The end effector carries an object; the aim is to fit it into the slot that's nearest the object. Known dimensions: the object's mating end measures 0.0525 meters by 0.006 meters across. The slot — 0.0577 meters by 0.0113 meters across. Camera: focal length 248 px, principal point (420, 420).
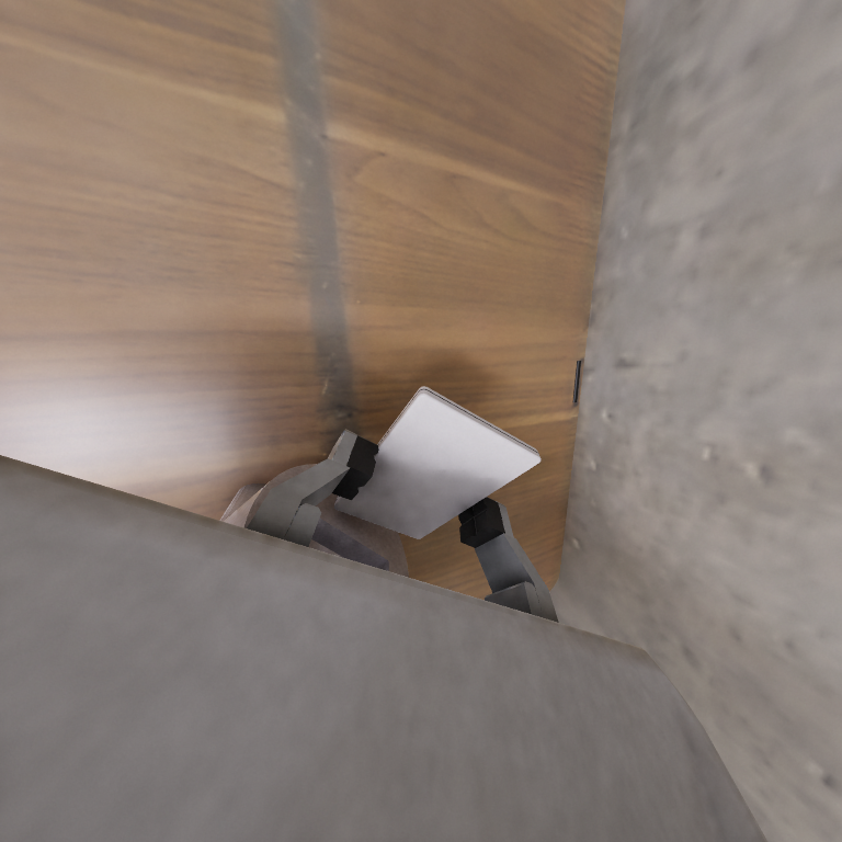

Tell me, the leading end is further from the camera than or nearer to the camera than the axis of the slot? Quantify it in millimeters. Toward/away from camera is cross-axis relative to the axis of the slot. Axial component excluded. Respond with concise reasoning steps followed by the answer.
Leading end at (378, 520), slot at (346, 546)
Gap along the axis ≈ 9.1 mm
Pushed straight in, it lands at (366, 528)
Its miss has a component of 25.3 px further from the camera
Scale that way ≈ 1.38 px/mm
Offset = 25.3 / 1.38 = 18.3 mm
Final answer: 18.3 mm further

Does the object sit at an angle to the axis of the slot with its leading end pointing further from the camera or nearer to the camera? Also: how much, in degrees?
20° further

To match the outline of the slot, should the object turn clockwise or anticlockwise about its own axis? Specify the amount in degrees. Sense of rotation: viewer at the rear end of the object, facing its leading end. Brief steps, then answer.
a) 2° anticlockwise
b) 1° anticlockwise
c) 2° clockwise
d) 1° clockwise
Across its leading end, its midline runs from (334, 503) to (417, 535)
Matched to the slot, that would run from (334, 502) to (417, 537)
So it's rolled about 2° anticlockwise
Final answer: c
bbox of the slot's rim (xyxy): [290, 505, 389, 582]
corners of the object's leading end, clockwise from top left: (335, 498), (417, 530), (416, 540), (332, 509)
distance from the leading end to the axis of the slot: 18.4 mm
